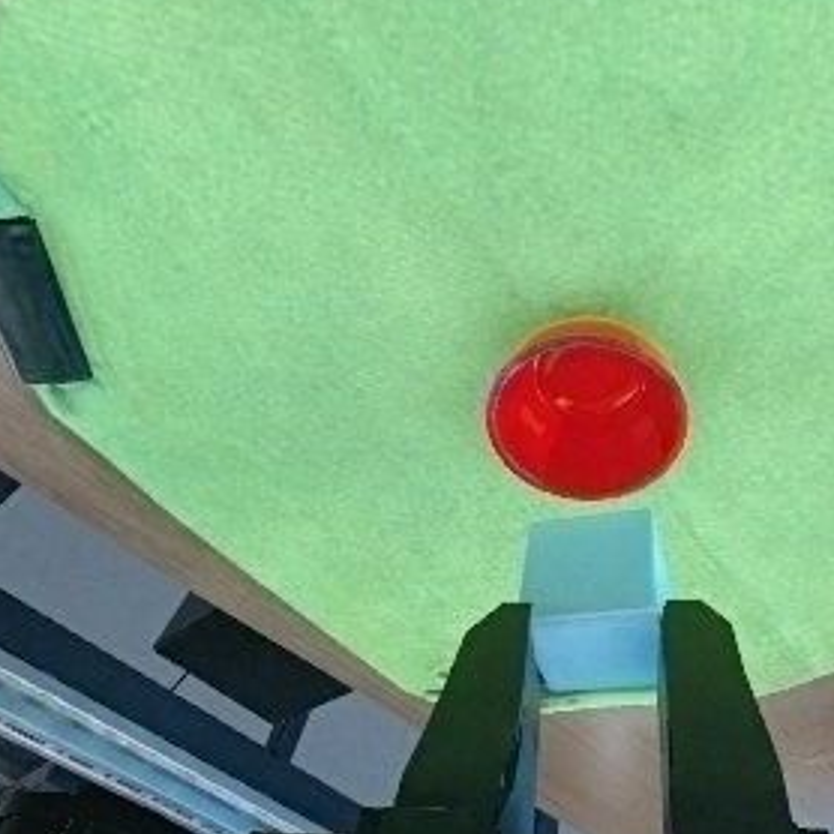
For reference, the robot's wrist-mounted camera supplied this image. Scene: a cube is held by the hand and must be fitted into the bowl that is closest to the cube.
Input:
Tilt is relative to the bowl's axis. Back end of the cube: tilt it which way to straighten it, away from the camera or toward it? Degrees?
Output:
Toward the camera, 3.8°

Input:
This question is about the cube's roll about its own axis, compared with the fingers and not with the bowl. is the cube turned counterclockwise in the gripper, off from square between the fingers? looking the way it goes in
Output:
yes

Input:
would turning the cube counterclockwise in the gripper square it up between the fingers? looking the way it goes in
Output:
no

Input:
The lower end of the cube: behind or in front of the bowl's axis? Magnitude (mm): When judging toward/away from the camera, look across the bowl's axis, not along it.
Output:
behind, 7.9 mm

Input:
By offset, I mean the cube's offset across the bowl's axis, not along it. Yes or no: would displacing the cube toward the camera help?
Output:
Yes

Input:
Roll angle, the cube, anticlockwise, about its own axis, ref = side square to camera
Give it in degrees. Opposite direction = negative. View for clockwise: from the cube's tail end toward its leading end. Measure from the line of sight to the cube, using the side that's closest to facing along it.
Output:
13.2

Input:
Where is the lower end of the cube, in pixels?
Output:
[600, 552]

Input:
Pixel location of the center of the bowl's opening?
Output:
[585, 426]

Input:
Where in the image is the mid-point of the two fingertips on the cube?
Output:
[599, 629]

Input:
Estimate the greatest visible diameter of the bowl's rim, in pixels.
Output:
183 px

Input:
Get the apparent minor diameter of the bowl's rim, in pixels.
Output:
147 px

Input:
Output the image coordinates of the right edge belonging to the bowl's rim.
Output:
[677, 432]

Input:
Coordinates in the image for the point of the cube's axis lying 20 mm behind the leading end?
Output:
[598, 638]

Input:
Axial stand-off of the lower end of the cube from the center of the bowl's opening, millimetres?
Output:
31.8 mm

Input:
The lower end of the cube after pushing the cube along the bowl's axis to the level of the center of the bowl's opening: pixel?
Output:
[605, 454]
